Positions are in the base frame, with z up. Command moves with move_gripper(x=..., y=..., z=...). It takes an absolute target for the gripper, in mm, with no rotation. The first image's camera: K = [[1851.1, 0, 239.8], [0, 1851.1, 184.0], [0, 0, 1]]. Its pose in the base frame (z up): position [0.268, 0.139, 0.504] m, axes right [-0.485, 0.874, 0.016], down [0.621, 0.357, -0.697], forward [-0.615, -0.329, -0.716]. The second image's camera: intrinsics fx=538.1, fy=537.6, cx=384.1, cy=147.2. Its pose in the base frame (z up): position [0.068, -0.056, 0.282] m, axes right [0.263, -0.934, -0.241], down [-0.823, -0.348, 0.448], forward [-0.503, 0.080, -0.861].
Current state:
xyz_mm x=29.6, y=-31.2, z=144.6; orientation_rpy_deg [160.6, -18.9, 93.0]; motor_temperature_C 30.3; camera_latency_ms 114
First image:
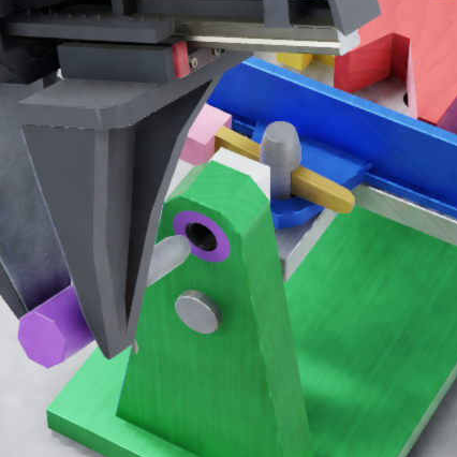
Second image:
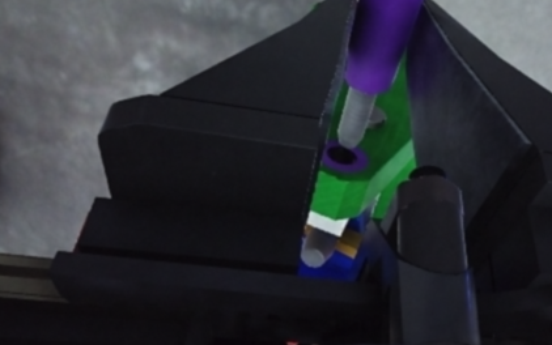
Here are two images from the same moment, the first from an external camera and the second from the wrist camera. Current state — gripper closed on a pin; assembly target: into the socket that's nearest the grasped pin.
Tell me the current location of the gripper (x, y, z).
x=29.6, y=-31.2, z=144.6
